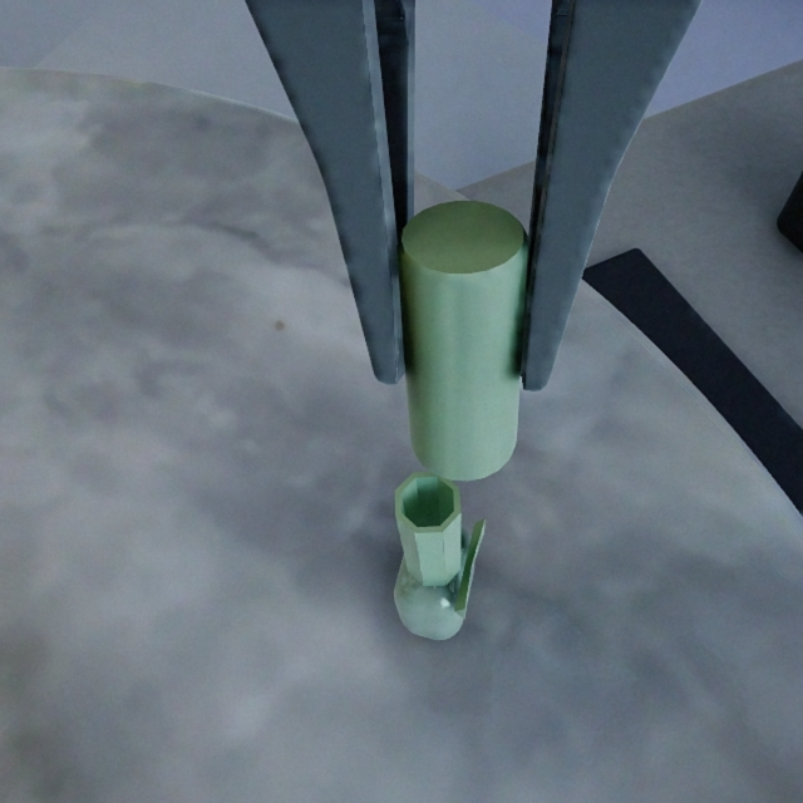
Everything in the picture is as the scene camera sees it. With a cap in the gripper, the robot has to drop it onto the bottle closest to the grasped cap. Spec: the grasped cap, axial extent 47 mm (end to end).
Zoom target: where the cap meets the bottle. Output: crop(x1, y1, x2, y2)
crop(230, 200, 730, 700)
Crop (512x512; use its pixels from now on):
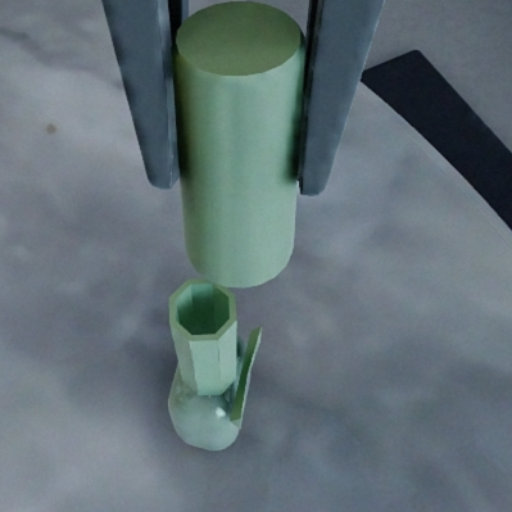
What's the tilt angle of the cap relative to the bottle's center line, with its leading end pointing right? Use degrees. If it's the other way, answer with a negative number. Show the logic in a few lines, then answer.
Leading end at [238, 243]
30 mm back along its center line: [238, 127]
If it were straight, that would be at [238, 150]
The difference has a component of 1.3 px right
At about 6.5 px/mm, that's 1.3 / 6.5 = 0.2 mm
Its top leans asin(0.2 / 30) = 0° that way
Final answer: 0
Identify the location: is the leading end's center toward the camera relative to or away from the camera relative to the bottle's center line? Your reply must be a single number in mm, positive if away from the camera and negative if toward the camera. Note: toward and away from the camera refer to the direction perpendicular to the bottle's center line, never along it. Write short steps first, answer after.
Leading end at [238, 243], bottle at [202, 308]
Gap along the axis ≈ 27.2 mm
Pushed straight on, it lands at [238, 299]
Its miss has a component of 7.2 px away from the camera
Scale that way ≈ 4.15 px/mm
Offset = 7.2 / 4.15 = 1.7 mm
Final answer: +1.7
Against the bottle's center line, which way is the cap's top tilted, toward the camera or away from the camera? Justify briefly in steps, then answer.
If it were straight, the cap would be seen about 28° from end-on
It's seen about 37° from end-on
Its top leans 37 - 28 = 9° away from the camera, so its leading end points toward the camera
Final answer: Away
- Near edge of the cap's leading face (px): [242, 288]
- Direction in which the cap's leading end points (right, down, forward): [0.07, 0.65, 0.76]
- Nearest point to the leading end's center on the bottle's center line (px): [196, 253]
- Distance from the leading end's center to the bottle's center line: 8.2 mm
